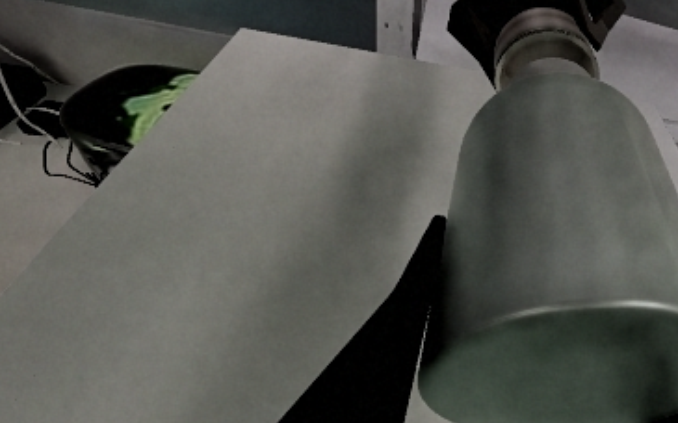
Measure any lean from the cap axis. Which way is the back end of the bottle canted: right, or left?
It's canted left.

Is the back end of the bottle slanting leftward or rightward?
It slants leftward.

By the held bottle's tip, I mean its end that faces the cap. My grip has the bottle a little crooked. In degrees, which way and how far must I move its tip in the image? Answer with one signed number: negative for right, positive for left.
3°

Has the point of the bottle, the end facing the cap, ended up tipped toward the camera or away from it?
Away from it
